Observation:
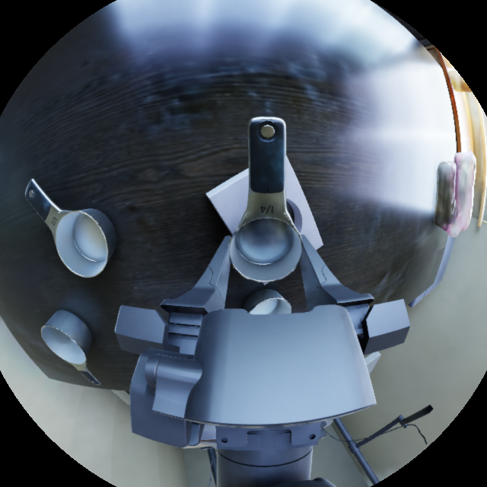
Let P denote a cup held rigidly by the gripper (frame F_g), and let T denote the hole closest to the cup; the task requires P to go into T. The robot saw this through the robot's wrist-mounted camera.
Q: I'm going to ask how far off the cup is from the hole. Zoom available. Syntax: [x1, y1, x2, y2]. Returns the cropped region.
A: [180, 160, 320, 300]
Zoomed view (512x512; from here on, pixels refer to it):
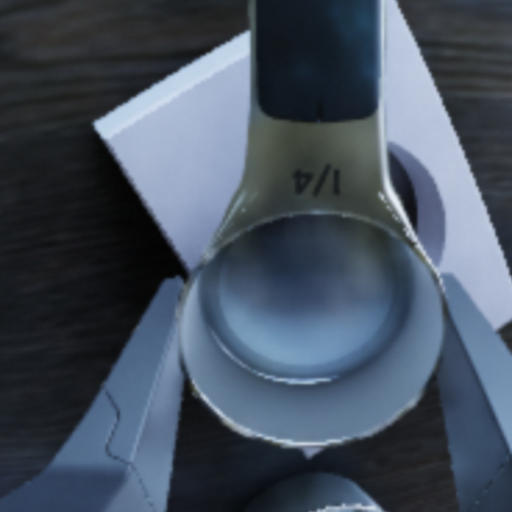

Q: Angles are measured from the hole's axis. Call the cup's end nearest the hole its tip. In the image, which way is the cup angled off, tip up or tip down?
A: Tip up

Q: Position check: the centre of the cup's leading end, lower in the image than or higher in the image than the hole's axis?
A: lower

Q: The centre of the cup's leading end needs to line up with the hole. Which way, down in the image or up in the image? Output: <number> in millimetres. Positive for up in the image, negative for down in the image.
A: 7

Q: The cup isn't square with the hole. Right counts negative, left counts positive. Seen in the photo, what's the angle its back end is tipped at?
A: 16°

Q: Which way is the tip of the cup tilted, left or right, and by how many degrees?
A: Right, 16 degrees
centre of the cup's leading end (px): [306, 288]
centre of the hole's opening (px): [354, 242]
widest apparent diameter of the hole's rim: 211 px
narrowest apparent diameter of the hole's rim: 186 px
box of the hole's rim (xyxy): [251, 135, 445, 341]
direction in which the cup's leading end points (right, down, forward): [0.04, -0.45, 0.89]
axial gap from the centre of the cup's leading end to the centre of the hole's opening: 14 mm
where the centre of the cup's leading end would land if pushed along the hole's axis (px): [288, 271]
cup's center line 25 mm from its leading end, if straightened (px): [345, 325]
